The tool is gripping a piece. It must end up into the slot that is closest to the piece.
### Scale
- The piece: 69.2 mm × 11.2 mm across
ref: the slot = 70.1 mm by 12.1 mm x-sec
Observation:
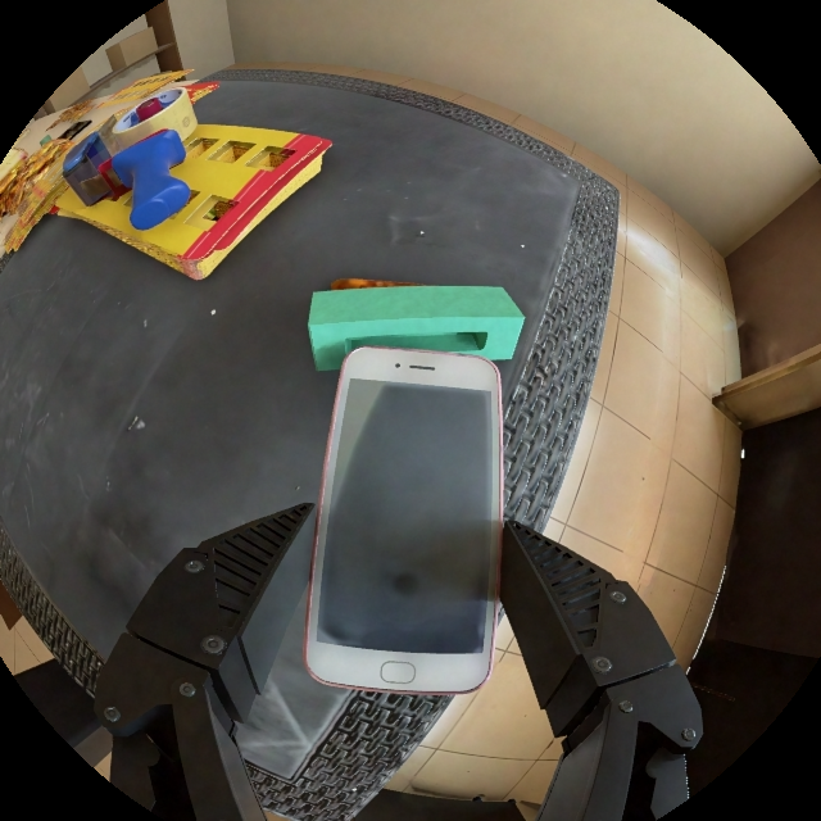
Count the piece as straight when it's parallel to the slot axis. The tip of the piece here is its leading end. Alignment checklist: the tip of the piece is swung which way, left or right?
right
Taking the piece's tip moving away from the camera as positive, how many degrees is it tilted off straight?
-13°
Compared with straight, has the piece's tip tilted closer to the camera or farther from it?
Closer to the camera.
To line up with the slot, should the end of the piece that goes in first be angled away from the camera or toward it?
away
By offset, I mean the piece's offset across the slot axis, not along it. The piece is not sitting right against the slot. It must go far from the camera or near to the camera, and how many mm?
Far from the camera, by 2.2 mm.
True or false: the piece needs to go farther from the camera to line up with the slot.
True
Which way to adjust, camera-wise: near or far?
Far.
